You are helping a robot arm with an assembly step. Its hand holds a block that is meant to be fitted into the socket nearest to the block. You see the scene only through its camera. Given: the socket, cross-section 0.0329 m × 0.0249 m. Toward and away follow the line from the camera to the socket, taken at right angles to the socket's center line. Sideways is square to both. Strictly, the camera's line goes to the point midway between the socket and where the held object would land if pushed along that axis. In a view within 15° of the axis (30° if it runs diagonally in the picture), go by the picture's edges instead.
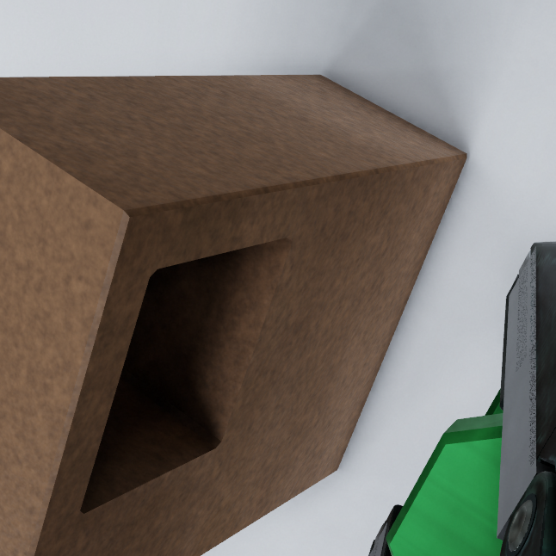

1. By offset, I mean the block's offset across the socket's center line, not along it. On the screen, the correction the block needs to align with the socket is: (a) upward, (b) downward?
(b) downward
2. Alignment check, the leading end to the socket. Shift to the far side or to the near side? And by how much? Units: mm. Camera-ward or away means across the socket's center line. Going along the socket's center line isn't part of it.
Far side, 5.9 mm
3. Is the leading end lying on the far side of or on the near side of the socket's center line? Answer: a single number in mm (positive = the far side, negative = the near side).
-5.9
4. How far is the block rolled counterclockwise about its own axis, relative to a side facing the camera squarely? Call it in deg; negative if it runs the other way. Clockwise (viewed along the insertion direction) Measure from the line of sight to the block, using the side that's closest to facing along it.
34
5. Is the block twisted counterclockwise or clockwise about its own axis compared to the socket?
Counterclockwise
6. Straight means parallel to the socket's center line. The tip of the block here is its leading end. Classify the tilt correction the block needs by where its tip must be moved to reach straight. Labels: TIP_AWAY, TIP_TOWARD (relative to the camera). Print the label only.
TIP_AWAY
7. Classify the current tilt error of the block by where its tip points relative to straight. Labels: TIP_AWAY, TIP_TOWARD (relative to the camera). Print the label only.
TIP_TOWARD
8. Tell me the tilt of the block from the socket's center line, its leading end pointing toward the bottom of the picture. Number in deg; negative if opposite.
-1
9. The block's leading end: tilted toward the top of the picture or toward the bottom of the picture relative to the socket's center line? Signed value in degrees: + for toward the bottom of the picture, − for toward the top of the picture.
-1
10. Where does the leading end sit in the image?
x=460, y=437
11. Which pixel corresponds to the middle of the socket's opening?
x=190, y=370
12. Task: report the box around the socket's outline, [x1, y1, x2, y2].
[78, 235, 294, 516]
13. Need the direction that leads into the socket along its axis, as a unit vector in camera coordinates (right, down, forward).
[-0.80, -0.48, 0.35]
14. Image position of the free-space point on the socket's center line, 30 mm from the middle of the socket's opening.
x=389, y=514
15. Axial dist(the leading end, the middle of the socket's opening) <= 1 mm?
No
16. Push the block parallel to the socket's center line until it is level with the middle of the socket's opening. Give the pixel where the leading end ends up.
x=225, y=281
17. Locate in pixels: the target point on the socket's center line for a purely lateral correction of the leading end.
x=413, y=531
